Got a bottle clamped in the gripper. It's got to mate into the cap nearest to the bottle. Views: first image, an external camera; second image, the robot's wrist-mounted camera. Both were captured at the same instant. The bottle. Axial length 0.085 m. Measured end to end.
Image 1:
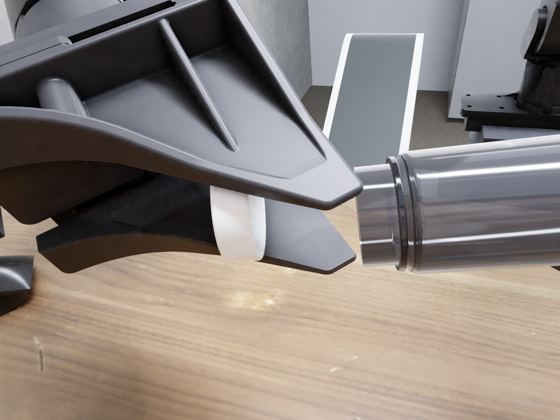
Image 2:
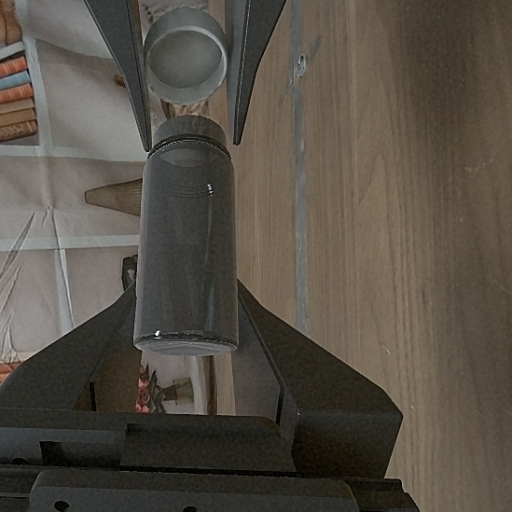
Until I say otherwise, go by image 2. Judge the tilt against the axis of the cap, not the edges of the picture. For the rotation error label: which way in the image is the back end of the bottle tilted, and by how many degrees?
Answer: Left, 4.3°
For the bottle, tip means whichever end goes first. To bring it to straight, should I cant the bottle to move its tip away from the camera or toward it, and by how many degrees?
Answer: Tip away from the camera, 1.9°
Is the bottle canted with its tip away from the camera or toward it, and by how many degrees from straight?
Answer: Tip toward the camera, 1.9°
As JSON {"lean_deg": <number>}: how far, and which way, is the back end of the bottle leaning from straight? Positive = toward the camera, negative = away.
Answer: {"lean_deg": -1.9}
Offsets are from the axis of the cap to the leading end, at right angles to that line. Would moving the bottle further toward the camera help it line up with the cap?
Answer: Yes
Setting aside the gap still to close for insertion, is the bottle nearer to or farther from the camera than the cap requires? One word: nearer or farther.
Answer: farther
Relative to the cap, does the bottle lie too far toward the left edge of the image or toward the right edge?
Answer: It lies too far toward the left edge.
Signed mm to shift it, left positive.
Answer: -0.8 mm
